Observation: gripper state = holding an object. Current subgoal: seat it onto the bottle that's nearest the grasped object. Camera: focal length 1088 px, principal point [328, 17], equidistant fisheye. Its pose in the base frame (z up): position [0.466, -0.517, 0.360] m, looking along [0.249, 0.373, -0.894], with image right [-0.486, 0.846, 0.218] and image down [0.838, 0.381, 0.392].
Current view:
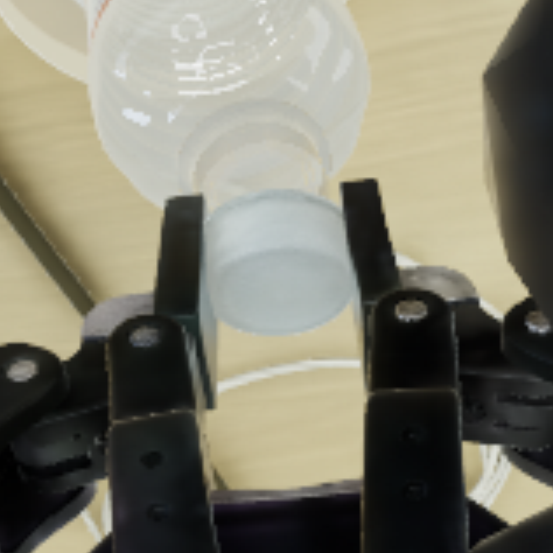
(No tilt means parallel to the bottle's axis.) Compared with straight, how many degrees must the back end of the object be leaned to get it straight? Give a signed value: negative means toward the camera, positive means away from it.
-13°
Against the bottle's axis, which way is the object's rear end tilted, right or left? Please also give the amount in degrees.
9 deg left
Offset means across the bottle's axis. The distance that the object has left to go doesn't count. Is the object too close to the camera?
No.
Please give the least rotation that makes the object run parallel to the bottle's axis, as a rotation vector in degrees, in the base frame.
[2, -16, 0]
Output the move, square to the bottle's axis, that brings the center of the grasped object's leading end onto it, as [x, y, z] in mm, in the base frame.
[-1.9, -1.2, 0.0]
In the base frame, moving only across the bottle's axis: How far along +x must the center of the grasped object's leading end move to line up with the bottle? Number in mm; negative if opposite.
-2
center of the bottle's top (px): [264, 200]
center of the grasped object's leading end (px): [275, 242]
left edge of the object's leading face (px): [197, 255]
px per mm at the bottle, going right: 5.3
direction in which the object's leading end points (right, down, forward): [-0.10, -0.62, 0.78]
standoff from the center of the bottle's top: 11 mm
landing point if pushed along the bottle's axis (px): [265, 210]
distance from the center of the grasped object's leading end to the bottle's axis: 2 mm
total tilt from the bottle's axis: 16 deg
